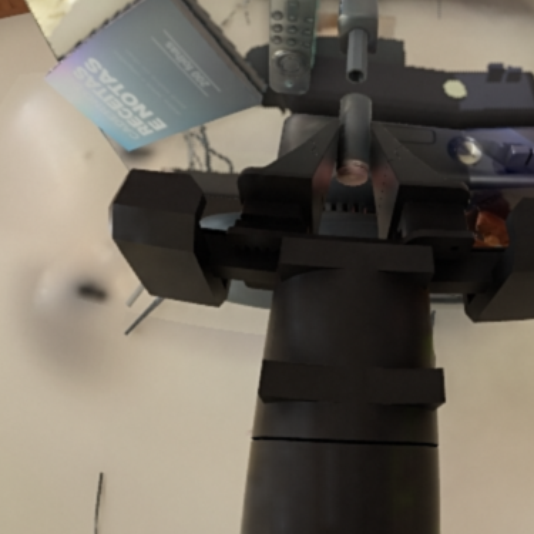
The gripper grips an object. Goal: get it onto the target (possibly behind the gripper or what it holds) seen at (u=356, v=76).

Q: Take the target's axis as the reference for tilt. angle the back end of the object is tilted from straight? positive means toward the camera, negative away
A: -7°
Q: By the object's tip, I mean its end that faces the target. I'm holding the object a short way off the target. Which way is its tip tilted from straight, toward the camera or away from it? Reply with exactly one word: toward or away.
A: toward
